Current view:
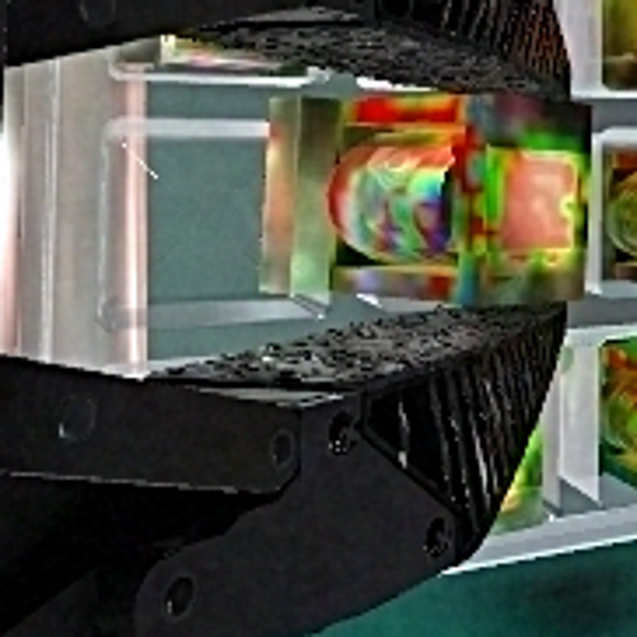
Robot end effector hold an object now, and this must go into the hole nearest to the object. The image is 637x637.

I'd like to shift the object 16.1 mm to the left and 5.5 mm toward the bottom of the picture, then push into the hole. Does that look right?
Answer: No. Swing the object's tail end 22 degrees to the left, pivoting on its leading end. Then make that move, and push it straight in.

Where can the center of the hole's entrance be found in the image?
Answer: [221, 222]

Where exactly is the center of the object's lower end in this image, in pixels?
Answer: [345, 195]

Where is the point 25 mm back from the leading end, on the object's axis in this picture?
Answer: [432, 197]

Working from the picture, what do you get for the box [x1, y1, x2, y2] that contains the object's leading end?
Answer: [256, 116, 424, 270]

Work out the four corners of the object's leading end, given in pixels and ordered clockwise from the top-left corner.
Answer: [265, 116], [424, 128], [417, 264], [256, 270]

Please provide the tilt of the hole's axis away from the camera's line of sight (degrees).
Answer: 5

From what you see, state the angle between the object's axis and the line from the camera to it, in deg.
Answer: 32

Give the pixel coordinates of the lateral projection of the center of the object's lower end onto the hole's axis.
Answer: [243, 227]

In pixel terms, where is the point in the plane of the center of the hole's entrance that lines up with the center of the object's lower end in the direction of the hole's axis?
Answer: [312, 194]
